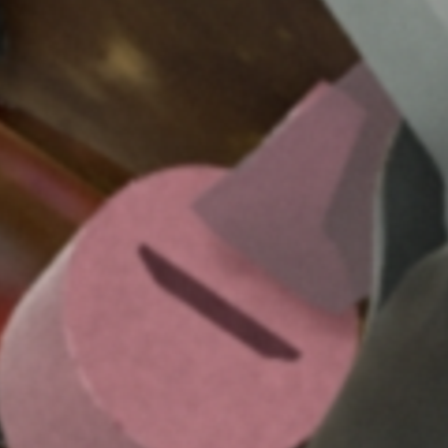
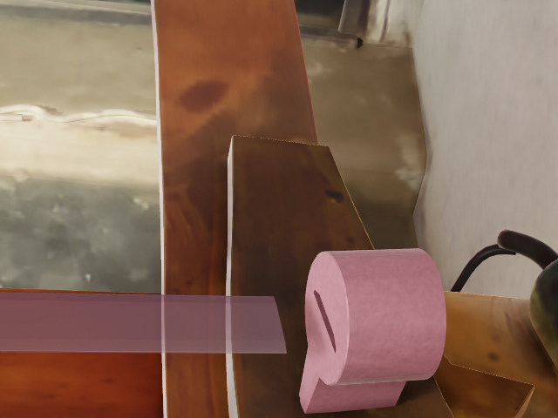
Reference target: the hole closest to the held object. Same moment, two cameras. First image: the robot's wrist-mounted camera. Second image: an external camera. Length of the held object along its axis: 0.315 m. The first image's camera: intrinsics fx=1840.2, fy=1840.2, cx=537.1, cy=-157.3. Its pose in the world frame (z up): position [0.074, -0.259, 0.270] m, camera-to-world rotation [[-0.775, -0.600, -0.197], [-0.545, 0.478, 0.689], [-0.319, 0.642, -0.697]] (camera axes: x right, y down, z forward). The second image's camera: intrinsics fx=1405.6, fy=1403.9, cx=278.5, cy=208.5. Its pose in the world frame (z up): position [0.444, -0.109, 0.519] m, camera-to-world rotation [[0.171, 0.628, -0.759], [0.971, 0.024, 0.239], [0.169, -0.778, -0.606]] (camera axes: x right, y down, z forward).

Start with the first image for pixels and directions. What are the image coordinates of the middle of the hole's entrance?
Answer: (217, 309)
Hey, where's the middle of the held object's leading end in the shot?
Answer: (262, 262)
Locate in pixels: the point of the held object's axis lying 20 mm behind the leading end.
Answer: (310, 227)
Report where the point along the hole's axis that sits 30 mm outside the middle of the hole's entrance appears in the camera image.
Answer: (277, 253)
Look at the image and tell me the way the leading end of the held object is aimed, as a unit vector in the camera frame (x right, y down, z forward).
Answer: [-0.54, 0.47, 0.70]
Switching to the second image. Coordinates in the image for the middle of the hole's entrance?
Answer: (325, 318)
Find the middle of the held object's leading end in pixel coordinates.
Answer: (280, 323)
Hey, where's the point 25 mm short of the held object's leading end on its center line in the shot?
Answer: (225, 322)
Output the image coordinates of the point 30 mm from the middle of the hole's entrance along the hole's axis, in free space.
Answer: (261, 321)
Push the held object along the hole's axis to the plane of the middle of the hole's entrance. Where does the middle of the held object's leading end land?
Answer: (324, 321)
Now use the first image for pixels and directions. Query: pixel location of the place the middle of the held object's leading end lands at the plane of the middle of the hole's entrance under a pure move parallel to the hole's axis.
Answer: (221, 301)
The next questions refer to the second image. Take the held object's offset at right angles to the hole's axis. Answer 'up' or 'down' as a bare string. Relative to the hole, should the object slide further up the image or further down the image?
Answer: up
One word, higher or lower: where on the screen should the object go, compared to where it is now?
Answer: higher
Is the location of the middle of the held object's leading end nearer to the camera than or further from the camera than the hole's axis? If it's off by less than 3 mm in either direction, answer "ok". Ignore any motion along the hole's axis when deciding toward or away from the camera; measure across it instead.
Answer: ok
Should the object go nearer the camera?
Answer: Yes
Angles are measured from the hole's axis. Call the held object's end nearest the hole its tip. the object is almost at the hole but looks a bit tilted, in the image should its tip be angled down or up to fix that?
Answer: its tip should be angled up.
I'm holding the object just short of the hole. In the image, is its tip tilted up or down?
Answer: Down
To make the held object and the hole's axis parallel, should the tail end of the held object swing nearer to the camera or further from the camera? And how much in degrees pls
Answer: 2° nearer
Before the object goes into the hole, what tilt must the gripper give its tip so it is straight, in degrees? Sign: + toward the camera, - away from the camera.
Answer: -2°
